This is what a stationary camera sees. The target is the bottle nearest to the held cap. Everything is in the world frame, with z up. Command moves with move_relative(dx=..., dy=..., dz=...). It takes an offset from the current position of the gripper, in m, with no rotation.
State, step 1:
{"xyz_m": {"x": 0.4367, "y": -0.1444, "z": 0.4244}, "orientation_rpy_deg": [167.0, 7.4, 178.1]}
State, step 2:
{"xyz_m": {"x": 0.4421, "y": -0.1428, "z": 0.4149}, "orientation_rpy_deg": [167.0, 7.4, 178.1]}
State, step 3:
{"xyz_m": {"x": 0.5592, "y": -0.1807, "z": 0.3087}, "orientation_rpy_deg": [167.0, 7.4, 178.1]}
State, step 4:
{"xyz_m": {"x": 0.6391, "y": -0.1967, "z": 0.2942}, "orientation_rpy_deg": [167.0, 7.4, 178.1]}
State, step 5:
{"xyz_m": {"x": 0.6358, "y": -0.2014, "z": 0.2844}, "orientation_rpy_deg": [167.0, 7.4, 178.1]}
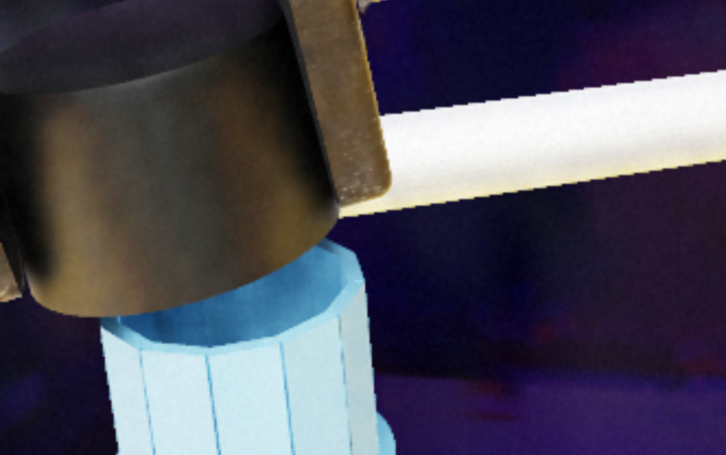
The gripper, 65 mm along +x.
move_relative(dx=0.0650, dy=0.0000, dz=0.0000)
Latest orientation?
[167.0, 7.4, 178.1]
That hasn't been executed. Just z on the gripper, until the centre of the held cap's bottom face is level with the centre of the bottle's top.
move_relative(dx=0.0000, dy=0.0000, dz=-0.0054)
